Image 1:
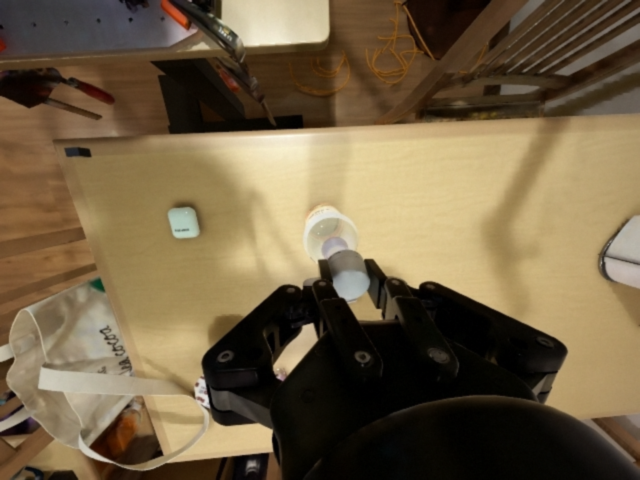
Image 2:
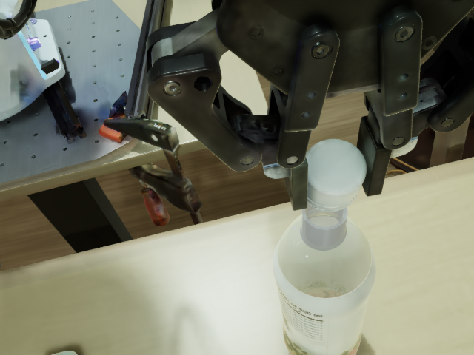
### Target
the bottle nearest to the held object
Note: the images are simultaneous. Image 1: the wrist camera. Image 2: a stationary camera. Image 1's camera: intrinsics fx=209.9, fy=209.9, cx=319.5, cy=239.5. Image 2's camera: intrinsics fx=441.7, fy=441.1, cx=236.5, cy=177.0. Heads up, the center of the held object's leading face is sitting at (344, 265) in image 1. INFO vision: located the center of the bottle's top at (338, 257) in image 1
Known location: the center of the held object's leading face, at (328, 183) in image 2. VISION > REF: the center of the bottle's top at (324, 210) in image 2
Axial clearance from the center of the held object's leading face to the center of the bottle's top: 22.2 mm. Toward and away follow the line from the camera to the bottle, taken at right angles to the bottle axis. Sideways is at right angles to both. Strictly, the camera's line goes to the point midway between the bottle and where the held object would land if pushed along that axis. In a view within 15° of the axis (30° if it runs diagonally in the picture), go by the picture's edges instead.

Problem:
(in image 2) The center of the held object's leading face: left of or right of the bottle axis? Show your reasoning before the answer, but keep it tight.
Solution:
Leading end at (328, 183), bottle at (324, 210)
Gap along the axis ≈ 22.2 mm
Pushed straight on, it lands at (327, 207)
Its miss has a component of 2.4 px right
Scale that way ≈ 1.85 px/mm
Offset = 2.4 / 1.85 = 1.3 mm
Answer: Right
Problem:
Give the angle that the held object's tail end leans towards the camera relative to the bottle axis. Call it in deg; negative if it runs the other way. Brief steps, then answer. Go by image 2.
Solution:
Leading end at (328, 183)
20 mm back along its center line: (332, 167)
If it were straight, that would be at (329, 158)
The difference has a component of 8.2 px closer to the camera
At about 1.61 px/mm, that's 8.2 / 1.61 = 5.1 mm
Its tail end leans asin(5.1 / 20) = 15° that way, so its leading end points farther from the camera
Answer: 15
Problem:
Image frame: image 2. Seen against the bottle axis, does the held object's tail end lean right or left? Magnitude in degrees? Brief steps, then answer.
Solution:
Leading end at (328, 183)
20 mm back along its center line: (332, 167)
If it were straight, that would be at (329, 158)
The difference has a component of 3.4 px right
At about 2.15 px/mm, that's 3.4 / 2.15 = 1.6 mm
Its tail end leans asin(1.6 / 20) = 5° that way, so its leading end points left
Answer: Right, 5°
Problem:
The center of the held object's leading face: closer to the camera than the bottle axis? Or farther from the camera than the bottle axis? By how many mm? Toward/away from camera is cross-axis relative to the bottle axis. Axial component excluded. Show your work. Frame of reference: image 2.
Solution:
Image 2: leading end at (328, 183), bottle at (324, 210)
Image 1: leading end at (344, 265), bottle at (338, 257)
Let g be the gap along the axis, d the offset away from image 2's camera, and s the offset to the right in image 2
s ≈ 1.3 mm
In image 2 it looks 13.9 mm out along the axis: 0.56 g + 0.83 d = 13.9
In image 1 it looks 7.6 mm out along the axis: 0.37 g - 0.72 d + 0.59 s = 7.6
Solving: g = 22.1 mm, d = 1.9 mm
Answer: Farther, 1.9 mm
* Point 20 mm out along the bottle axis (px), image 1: (341, 265)
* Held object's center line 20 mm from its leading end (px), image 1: (348, 281)
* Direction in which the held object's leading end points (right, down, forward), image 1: [-0.06, -0.51, 0.86]
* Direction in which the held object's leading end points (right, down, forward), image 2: [0.09, 0.39, 0.92]
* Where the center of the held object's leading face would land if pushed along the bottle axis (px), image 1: (340, 256)
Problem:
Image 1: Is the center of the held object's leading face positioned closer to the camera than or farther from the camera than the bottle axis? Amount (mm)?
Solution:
Closer, 0.6 mm
